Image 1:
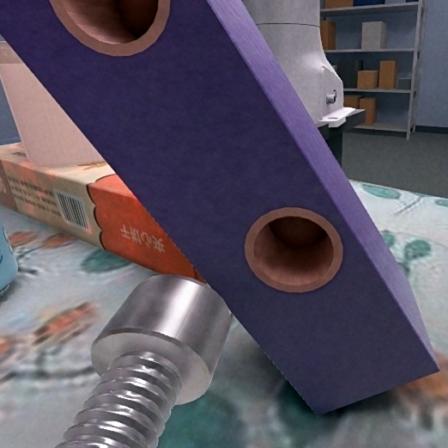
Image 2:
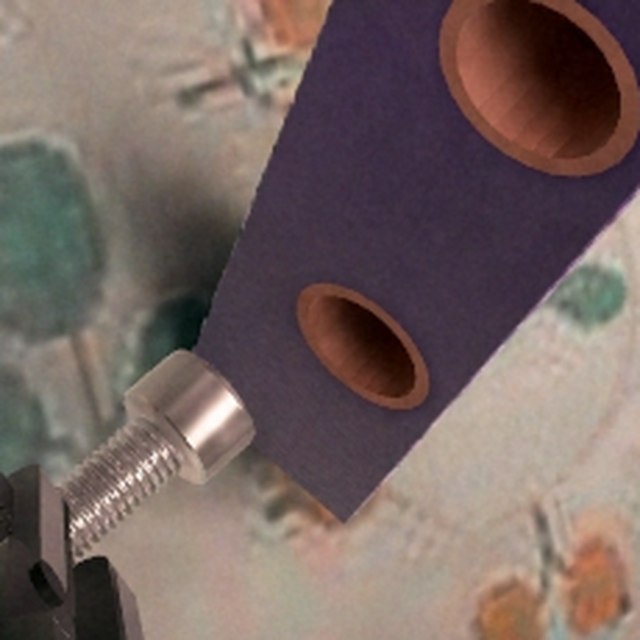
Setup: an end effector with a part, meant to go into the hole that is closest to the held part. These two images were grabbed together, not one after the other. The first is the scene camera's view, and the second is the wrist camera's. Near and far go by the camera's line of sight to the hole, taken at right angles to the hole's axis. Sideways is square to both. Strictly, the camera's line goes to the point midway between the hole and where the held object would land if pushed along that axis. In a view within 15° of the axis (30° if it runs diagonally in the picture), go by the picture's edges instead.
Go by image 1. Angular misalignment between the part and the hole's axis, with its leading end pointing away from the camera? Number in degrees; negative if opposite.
-7
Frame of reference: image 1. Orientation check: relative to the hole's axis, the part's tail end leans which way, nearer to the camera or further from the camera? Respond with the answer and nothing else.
further
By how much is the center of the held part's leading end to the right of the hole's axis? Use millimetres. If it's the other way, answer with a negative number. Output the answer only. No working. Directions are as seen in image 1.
-16.7
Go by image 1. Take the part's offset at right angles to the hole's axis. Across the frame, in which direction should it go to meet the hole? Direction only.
right
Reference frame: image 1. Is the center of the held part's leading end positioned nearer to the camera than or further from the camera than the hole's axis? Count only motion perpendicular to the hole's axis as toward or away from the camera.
nearer
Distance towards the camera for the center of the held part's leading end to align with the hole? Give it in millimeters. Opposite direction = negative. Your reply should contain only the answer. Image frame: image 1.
-1.6
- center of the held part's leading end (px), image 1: (182, 309)
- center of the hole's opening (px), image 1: (293, 252)
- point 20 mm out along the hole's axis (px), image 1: (282, 309)
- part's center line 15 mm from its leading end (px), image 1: (128, 410)
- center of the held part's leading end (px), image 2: (215, 393)
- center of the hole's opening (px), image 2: (360, 347)
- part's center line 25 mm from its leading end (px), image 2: (83, 508)
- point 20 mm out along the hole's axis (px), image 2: (280, 431)
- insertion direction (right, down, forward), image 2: [0.67, -0.65, 0.37]
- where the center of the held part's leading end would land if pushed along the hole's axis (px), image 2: (341, 267)
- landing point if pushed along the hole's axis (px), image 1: (233, 224)
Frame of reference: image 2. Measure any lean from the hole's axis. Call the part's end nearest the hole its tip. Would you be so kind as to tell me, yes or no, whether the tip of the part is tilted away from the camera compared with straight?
No
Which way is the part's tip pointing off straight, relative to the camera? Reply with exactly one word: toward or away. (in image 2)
toward
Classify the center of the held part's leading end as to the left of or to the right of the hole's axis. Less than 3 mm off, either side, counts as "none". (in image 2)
left
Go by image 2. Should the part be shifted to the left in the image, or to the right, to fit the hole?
It should be shifted to the right.
